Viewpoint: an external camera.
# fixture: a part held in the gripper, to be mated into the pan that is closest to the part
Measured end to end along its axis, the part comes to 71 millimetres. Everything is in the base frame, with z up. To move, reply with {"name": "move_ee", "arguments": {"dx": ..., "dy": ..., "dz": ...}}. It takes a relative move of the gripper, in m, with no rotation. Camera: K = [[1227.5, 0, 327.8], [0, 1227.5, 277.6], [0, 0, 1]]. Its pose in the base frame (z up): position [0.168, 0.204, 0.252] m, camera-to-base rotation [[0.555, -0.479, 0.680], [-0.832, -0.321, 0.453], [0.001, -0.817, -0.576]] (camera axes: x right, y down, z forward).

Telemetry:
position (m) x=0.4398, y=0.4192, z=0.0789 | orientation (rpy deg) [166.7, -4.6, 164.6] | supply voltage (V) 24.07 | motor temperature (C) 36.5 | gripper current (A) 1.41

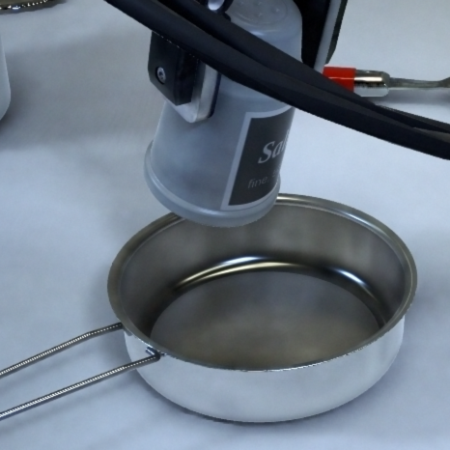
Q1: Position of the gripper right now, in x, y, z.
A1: x=0.4398, y=0.4192, z=0.0789
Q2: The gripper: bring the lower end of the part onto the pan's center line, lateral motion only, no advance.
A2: {"name": "move_ee", "arguments": {"dx": -0.0169, "dy": -0.0334, "dz": 0.0000}}
